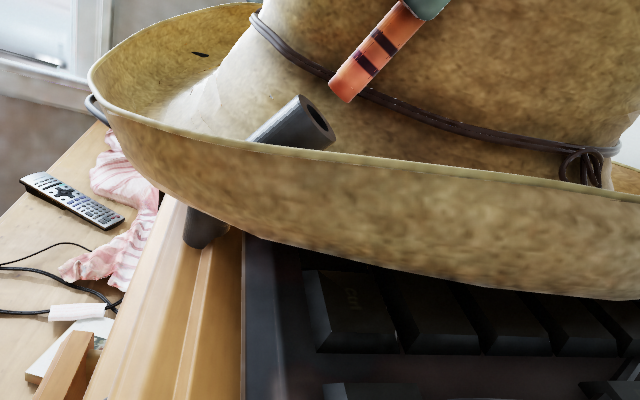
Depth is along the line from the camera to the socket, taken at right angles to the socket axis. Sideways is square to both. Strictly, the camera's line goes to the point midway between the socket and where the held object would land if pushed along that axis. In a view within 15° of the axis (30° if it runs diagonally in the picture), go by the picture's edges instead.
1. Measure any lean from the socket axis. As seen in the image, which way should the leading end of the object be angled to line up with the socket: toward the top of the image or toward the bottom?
top

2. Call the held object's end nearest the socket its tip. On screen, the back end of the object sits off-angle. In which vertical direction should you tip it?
Down

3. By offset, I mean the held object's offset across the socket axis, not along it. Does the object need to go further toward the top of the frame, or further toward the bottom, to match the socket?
Further toward the bottom

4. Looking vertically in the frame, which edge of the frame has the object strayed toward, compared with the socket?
The top edge
